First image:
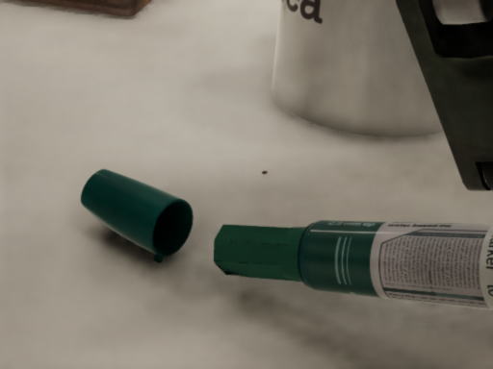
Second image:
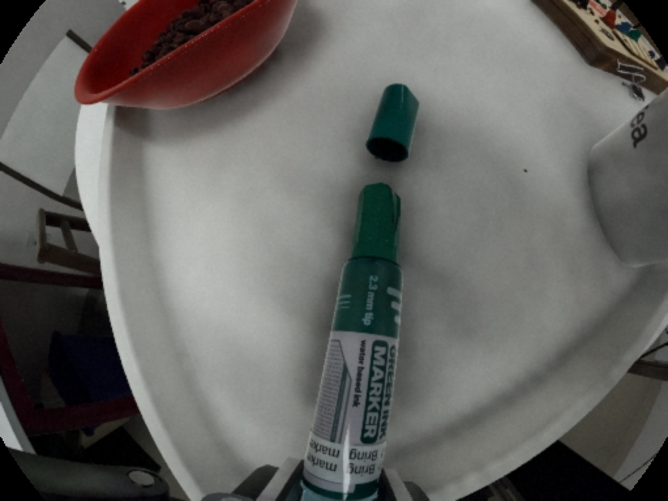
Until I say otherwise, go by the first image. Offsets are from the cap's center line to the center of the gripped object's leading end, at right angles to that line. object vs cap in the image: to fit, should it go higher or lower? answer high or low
low

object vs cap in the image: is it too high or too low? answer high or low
high

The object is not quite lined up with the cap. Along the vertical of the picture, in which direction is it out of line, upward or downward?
Upward

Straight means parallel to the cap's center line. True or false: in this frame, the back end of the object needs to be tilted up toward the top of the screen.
False

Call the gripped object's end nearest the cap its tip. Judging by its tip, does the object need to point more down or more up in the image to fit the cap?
up

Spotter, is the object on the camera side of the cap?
No

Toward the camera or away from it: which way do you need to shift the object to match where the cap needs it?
Toward

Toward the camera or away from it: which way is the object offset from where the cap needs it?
Away
